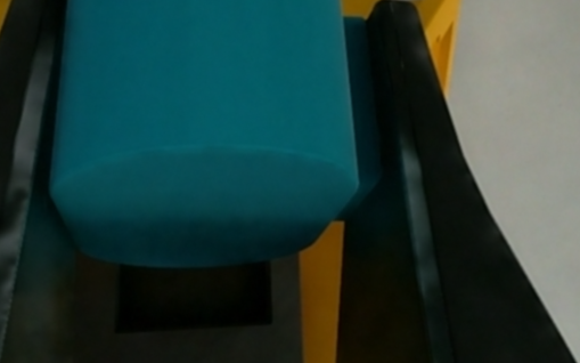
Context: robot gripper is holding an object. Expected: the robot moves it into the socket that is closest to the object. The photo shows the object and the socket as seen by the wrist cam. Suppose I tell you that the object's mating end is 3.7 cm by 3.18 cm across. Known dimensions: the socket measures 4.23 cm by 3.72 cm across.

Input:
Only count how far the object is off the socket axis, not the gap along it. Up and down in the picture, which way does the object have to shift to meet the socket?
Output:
Down

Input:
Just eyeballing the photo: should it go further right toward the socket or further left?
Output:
It should go further right.

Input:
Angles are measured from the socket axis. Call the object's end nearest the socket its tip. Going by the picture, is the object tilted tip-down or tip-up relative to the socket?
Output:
tip-down

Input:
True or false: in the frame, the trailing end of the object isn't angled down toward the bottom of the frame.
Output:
True
